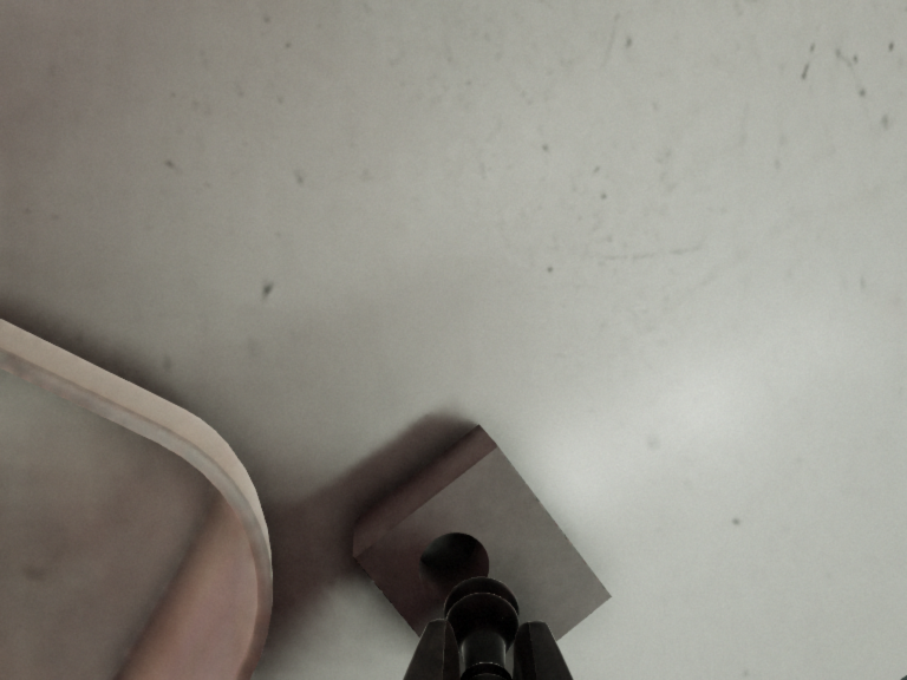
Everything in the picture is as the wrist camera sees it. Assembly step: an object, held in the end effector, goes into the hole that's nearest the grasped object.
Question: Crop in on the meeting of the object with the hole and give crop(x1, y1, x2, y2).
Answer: crop(310, 440, 550, 680)
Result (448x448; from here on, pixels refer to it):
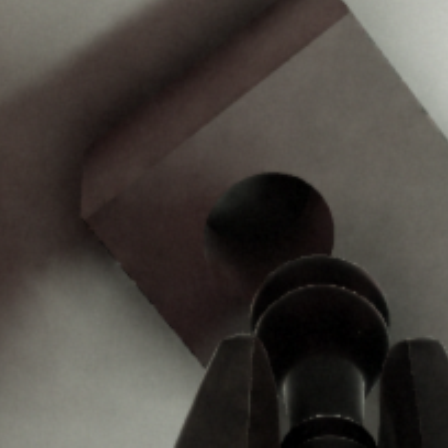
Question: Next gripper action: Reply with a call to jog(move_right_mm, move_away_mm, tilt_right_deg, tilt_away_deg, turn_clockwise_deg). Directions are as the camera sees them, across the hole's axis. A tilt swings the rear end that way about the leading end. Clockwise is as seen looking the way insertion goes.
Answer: jog(-2.2, -3.1, 11, -8, 0)
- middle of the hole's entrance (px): (269, 237)
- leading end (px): (319, 312)
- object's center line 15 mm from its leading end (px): (327, 441)
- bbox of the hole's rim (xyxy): [203, 172, 334, 302]
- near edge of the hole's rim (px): (248, 177)
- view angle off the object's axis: 38.3 degrees
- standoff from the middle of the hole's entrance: 11.1 mm
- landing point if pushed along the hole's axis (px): (299, 257)
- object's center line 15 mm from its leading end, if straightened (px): (354, 408)
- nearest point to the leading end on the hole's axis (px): (286, 290)
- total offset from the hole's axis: 3.8 mm
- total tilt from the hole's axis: 13.4 degrees
